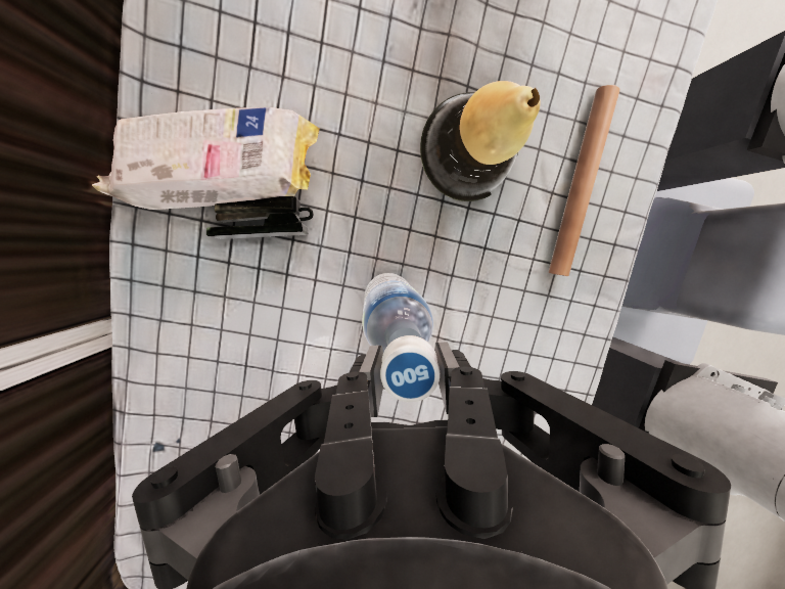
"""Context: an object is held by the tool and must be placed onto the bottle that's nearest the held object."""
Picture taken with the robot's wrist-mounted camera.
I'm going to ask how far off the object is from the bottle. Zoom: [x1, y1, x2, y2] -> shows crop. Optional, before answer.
[350, 280, 460, 390]
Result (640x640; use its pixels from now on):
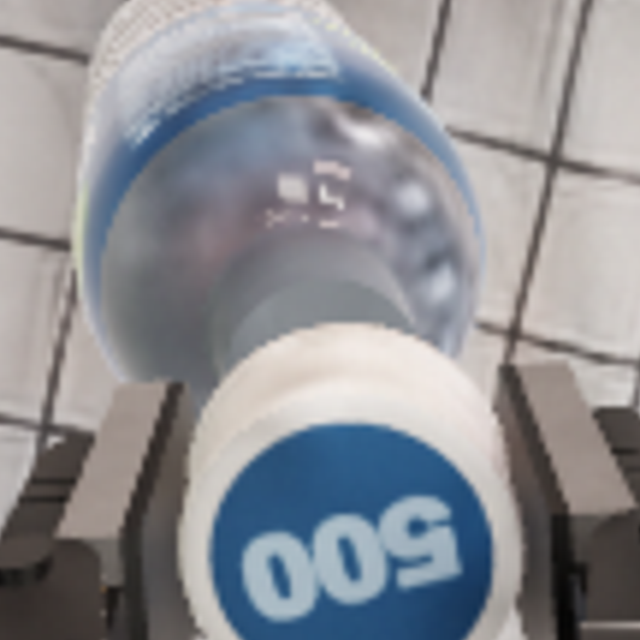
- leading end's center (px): (347, 479)
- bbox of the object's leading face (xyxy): [188, 323, 508, 629]
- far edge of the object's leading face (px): (396, 623)
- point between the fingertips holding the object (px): (348, 492)
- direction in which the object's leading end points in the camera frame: [0.05, -0.16, 0.99]
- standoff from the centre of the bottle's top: 39.8 mm
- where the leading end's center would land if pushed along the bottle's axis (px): (300, 340)
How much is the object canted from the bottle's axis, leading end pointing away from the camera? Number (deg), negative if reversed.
4
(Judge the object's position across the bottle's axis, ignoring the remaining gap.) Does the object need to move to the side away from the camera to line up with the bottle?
Yes
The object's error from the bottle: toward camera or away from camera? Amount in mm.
Toward camera, 5.5 mm.
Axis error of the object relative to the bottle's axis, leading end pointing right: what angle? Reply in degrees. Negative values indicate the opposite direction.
6
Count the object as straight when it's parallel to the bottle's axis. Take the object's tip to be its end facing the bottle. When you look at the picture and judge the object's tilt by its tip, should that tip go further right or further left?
The tip should go further left.
